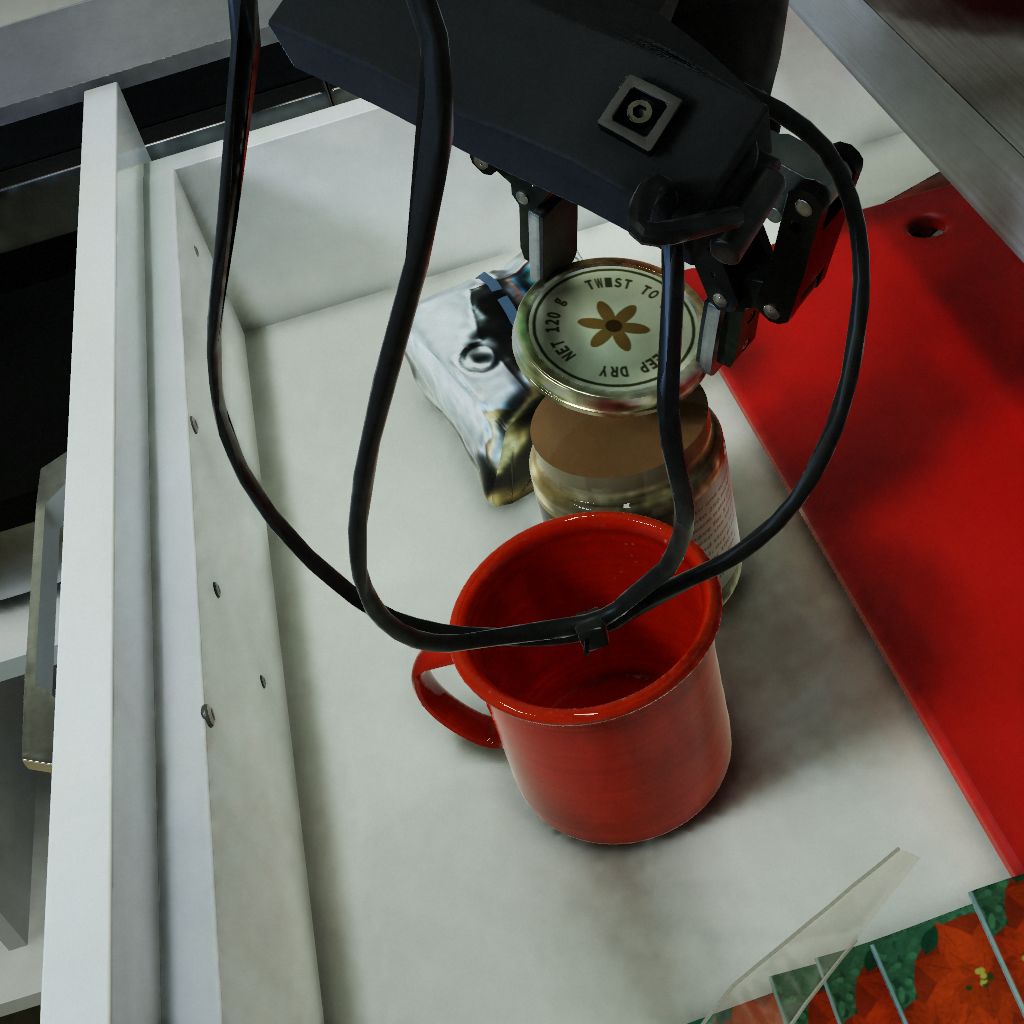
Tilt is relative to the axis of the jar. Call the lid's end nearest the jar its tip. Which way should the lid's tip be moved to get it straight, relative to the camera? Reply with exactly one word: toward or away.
toward
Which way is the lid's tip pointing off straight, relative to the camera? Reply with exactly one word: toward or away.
away
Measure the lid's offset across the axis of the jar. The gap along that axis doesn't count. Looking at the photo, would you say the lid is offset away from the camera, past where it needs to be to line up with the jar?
Yes
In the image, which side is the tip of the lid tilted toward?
Left
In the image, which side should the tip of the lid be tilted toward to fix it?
Right
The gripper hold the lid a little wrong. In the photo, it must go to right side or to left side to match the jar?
Left side
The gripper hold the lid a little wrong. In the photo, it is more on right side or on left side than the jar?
Right side
